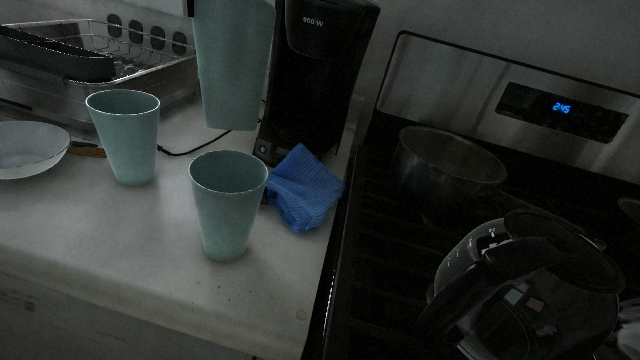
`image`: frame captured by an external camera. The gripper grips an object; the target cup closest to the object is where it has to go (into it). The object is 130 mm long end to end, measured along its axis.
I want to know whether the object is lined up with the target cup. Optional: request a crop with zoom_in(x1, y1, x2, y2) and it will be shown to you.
zoom_in(40, 0, 350, 310)
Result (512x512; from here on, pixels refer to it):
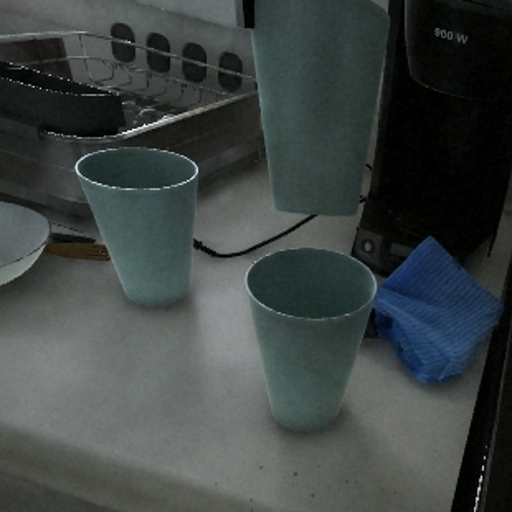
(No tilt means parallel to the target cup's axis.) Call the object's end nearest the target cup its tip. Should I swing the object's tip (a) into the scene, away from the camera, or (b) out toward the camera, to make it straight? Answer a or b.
a
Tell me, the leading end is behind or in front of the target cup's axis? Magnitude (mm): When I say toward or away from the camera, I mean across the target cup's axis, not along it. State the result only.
behind, 26.3 mm
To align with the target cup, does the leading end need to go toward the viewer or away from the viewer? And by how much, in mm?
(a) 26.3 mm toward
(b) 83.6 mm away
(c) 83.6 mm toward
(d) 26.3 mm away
a
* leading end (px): [316, 212]
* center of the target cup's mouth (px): [313, 280]
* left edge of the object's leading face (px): [274, 209]
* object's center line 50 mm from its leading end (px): [318, 138]
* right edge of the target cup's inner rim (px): [375, 284]
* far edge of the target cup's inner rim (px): [315, 248]
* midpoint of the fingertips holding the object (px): [252, 28]
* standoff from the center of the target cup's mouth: 39.1 mm
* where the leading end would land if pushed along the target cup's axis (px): [313, 260]
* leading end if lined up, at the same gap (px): [316, 231]
